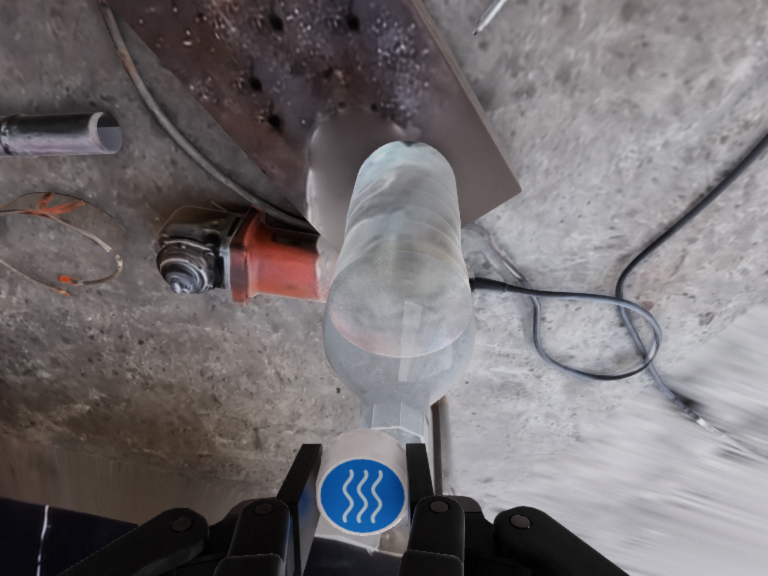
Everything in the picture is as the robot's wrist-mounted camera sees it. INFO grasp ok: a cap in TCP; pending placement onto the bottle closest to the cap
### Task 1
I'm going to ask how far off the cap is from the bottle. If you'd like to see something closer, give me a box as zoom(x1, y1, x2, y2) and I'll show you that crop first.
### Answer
zoom(290, 356, 510, 576)
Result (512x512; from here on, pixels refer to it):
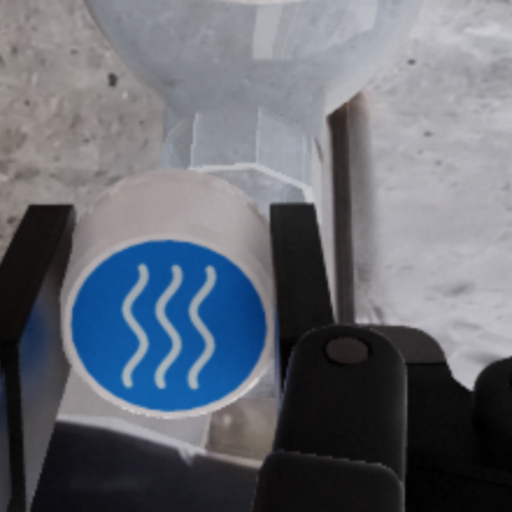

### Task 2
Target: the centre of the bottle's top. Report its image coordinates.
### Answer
(239, 210)

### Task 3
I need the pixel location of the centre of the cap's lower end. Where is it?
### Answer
(174, 264)

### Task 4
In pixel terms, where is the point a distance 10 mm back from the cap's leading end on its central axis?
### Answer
(169, 308)

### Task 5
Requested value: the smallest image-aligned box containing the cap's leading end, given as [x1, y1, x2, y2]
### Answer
[68, 168, 280, 357]

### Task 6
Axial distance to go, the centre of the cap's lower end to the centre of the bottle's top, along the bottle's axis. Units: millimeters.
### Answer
10 mm

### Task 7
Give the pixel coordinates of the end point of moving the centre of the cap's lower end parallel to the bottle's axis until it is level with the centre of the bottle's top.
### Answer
(180, 203)

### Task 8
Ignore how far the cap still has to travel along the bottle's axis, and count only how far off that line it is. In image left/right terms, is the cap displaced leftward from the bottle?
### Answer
Yes

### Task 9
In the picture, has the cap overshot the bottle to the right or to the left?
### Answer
It has overshot to the left.

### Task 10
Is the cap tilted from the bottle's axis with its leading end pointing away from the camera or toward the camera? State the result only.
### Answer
Away

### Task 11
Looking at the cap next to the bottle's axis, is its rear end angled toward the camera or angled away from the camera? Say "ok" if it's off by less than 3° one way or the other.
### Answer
Toward

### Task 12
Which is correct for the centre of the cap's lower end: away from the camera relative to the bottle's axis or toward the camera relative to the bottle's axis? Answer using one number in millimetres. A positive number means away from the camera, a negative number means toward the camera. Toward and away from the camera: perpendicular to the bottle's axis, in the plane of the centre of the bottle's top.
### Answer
0
